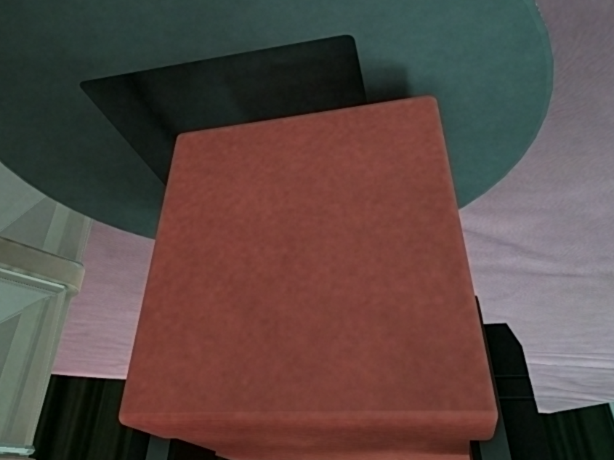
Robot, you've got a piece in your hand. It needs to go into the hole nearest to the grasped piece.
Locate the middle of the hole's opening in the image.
(251, 144)

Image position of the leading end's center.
(325, 184)

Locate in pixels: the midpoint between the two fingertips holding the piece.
(325, 324)

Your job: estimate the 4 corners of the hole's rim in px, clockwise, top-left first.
(74, 82), (353, 33), (385, 191), (188, 212)

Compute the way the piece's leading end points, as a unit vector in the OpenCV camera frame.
[0.04, -0.79, 0.61]

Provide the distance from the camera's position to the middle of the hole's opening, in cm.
15.7 cm

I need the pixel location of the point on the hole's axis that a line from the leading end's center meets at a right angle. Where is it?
(249, 171)

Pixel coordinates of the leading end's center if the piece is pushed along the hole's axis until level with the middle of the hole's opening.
(325, 158)

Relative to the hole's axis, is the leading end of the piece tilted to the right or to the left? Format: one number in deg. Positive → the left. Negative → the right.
-1

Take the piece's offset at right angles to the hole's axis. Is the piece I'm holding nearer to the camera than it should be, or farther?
It's farther than it should be.

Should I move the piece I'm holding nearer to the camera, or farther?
I should move it nearer.

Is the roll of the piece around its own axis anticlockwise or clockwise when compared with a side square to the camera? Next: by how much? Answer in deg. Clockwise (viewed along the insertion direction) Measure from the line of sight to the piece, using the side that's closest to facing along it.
12° anticlockwise

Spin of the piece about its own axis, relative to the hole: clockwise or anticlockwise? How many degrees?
1° anticlockwise

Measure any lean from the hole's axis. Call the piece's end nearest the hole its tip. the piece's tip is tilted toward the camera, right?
no
